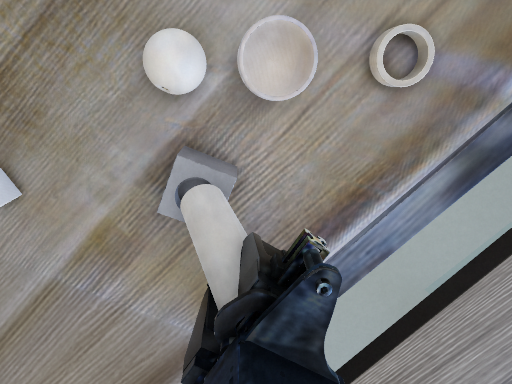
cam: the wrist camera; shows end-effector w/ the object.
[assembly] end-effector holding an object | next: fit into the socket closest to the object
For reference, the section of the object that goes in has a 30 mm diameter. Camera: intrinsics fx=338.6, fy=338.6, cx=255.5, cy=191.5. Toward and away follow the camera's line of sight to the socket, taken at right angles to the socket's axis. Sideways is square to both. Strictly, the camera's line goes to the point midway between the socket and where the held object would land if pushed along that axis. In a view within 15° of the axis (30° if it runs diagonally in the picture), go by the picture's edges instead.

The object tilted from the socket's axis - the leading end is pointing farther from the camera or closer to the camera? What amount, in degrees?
Closer, 7 degrees

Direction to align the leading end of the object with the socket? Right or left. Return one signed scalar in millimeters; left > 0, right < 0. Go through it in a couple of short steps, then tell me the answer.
Leading end at [202, 203], socket at [196, 197]
Gap along the axis ≈ 22.5 mm
Pushed straight in, it lands at [205, 192]
Its miss has a component of 7.9 px right
Scale that way ≈ 1.37 px/mm
Offset = 7.9 / 1.37 = 5.8 mm
=> 5.8

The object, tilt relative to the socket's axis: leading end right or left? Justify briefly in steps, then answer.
Leading end at [202, 203]
50 mm back along its center line: [225, 251]
If it were straight, that would be at [193, 236]
The difference has a component of 36.4 px right
At about 1.83 px/mm, that's 36.4 / 1.83 = 19.9 mm
Its back end leans asin(19.9 / 50) = 23° that way, so its leading end points left
=> Left

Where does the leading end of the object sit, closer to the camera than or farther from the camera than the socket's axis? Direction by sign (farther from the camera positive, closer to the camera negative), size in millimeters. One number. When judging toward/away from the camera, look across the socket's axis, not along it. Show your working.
Leading end at [202, 203], socket at [196, 197]
Gap along the axis ≈ 22.5 mm
Pushed straight in, it lands at [205, 192]
Its miss has a component of 7.7 px closer to the camera
Scale that way ≈ 1.28 px/mm
Offset = 7.7 / 1.28 = 6.0 mm
=> -6.0

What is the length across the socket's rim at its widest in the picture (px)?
43 px

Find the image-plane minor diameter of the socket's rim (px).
39 px

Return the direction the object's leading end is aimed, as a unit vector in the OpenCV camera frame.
[-0.38, -0.51, 0.77]
